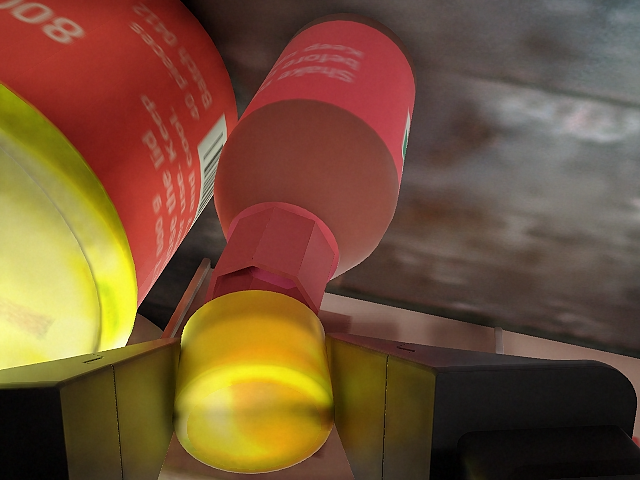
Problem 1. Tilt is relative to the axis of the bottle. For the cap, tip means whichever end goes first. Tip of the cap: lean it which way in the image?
Right

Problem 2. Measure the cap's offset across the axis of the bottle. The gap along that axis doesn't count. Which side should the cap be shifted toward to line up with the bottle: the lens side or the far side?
the lens side

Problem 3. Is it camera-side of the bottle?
No.
